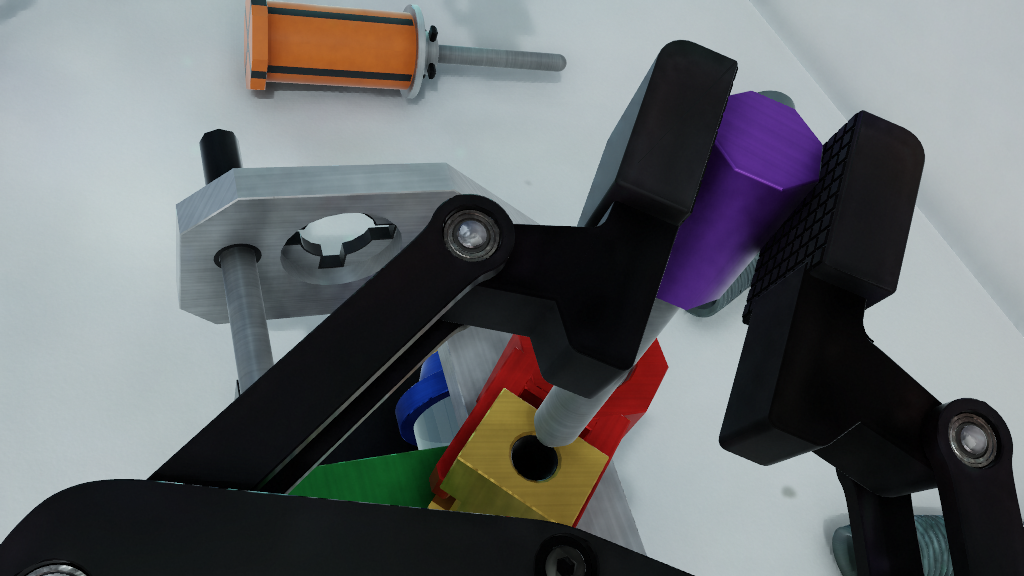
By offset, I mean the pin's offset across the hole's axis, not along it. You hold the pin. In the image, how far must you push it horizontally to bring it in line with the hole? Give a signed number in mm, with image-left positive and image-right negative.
-2 mm
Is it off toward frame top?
No
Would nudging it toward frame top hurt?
No
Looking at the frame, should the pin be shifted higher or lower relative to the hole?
Higher
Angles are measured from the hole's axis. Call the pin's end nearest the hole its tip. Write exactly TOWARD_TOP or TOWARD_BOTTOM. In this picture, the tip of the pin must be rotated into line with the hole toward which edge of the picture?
TOWARD_BOTTOM
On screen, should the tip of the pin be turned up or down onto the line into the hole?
down
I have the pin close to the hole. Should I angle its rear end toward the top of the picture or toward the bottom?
Top
